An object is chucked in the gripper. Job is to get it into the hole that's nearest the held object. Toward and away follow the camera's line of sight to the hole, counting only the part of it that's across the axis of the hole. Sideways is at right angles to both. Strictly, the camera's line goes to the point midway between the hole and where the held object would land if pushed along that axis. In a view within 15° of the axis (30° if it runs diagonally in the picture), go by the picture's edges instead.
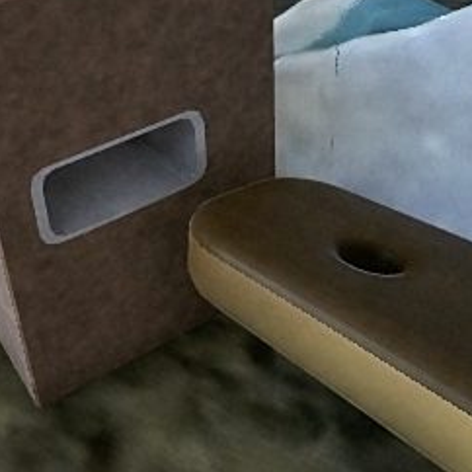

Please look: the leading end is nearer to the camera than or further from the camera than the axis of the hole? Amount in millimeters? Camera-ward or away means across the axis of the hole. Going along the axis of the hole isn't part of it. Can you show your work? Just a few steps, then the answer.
Leading end at [228, 215], hole at [124, 176]
Gap along the axis ≈ 8.9 mm
Pushed straight in, it lands at [186, 187]
Its miss has a component of 57.0 px further from the camera
Scale that way ≈ 4.88 px/mm
Offset = 57.0 / 4.88 = 11.7 mm
Answer: 11.7 mm further

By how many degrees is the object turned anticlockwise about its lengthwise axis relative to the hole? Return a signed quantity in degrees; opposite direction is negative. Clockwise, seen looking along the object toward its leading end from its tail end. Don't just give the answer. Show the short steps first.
Across its leading end, its midline runs from [225, 243] to [230, 185]
Matched to the hole, that would run from [229, 241] to [227, 187]
So it's rolled about 9° clockwise
Answer: -9

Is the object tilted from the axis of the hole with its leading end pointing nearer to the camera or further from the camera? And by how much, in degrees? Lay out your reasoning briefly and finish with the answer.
Leading end at [228, 215]
20 mm back along its center line: [369, 295]
If it were straight, that would be at [358, 300]
The difference has a component of 6.5 px further from the camera
At about 4.83 px/mm, that's 6.5 / 4.83 = 1.3 mm
Its tail end leans asin(1.3 / 20) = 4° that way, so its leading end points nearer to the camera
Answer: 4 degrees nearer

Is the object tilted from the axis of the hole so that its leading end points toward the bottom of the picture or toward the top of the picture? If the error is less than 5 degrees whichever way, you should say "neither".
neither

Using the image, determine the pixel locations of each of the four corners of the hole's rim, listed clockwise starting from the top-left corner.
[39, 175], [193, 113], [198, 178], [52, 242]

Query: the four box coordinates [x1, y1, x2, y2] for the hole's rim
[39, 113, 198, 242]

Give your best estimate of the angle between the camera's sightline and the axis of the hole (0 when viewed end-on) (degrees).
43
